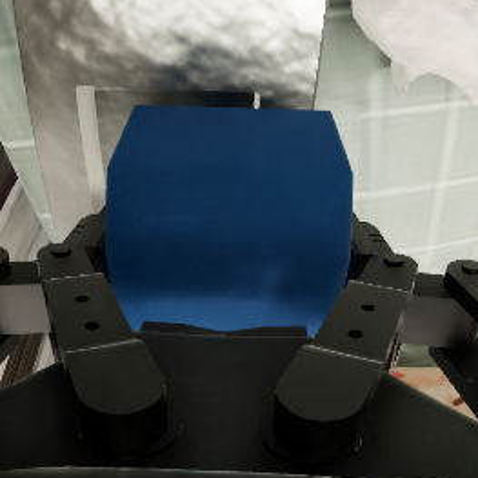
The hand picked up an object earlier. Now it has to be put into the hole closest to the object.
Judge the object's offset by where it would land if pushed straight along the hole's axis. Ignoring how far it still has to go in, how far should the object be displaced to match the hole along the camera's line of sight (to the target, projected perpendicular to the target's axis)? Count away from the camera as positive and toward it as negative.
+6.6 mm
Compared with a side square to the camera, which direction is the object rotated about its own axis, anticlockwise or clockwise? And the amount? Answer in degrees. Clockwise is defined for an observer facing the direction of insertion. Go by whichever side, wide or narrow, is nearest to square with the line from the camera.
1° anticlockwise
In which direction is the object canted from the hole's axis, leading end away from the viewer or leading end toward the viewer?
Away
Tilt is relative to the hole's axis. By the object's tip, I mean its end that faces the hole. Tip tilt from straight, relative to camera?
4° away from the camera.
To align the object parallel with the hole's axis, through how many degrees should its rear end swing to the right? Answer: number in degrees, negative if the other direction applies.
2
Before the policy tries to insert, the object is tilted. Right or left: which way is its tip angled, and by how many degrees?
Right, 2 degrees
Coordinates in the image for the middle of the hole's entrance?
(167, 164)
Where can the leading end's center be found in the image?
(230, 189)
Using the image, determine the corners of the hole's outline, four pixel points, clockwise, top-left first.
(75, 85), (260, 93), (247, 229), (95, 220)
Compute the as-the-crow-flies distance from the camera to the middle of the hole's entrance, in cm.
18.8 cm
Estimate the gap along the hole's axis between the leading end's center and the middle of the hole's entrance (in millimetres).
19.4
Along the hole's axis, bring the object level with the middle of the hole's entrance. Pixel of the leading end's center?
(230, 156)
